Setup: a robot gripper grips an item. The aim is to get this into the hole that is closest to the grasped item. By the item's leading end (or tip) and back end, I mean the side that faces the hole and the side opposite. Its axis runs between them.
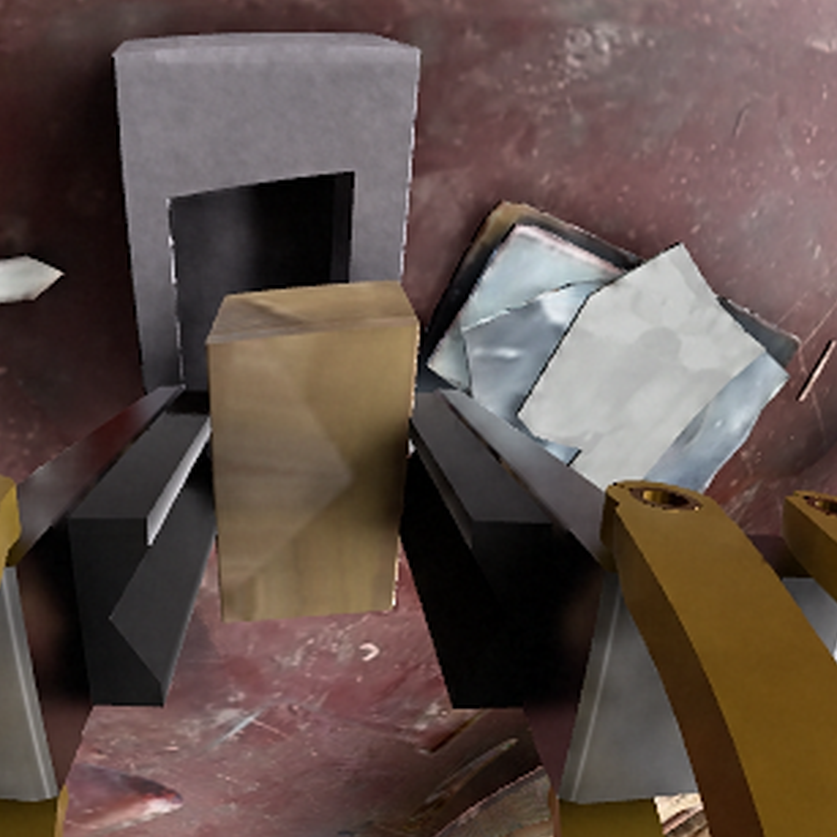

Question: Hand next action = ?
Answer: Tilt the item's back end 7° to the right and 12° away from the viewer, pivoting on its leading end. Move the item 3 mm to the left and 18 mm toward the viewer. Then guide it straight in.

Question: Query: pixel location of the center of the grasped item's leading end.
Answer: (308, 416)

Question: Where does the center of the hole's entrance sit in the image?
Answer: (263, 317)

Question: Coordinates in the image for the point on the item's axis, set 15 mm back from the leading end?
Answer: (309, 451)

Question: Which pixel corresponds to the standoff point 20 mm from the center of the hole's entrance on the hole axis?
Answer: (276, 369)

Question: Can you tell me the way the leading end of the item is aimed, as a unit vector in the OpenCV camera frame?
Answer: [-0.02, -0.58, 0.81]

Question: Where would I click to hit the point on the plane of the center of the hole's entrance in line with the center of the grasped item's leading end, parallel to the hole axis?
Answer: (301, 392)
